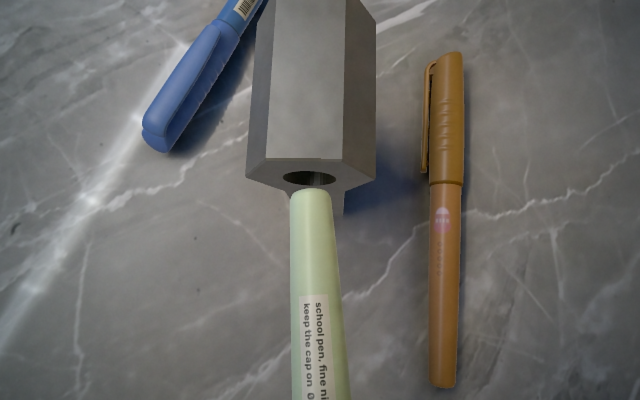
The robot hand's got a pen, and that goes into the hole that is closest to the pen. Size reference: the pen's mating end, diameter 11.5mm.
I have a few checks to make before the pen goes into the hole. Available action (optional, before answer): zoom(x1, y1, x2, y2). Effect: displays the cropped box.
zoom(210, 100, 510, 400)
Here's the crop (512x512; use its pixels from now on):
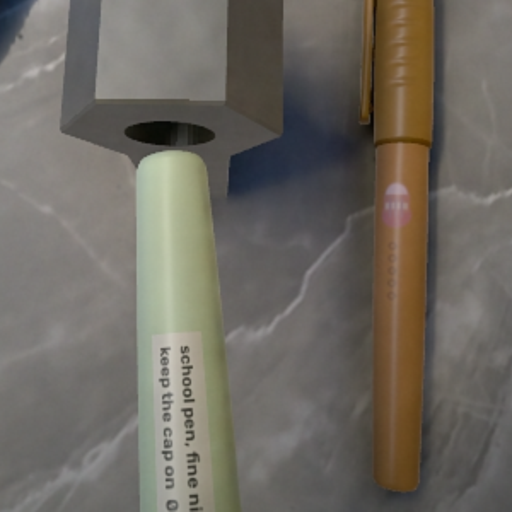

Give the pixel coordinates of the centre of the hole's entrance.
(169, 134)

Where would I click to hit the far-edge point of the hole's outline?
(169, 146)

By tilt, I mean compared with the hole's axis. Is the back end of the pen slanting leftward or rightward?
It slants rightward.

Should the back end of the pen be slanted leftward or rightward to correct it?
It should be slanted leftward.

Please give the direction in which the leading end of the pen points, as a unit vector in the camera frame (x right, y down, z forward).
[-0.06, -0.93, 0.36]

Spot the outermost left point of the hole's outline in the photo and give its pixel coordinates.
(123, 132)

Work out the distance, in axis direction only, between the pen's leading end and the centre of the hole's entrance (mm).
6.2 mm

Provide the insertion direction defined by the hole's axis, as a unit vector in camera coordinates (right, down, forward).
[0.03, -0.98, 0.21]

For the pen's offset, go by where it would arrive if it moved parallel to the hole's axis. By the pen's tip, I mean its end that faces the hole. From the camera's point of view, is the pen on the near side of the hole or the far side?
The near side.

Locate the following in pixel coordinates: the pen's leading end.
(170, 158)

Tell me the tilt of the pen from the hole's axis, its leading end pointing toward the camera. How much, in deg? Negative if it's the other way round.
-9

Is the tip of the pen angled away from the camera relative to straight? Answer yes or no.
yes

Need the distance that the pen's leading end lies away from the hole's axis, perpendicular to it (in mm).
9.9 mm
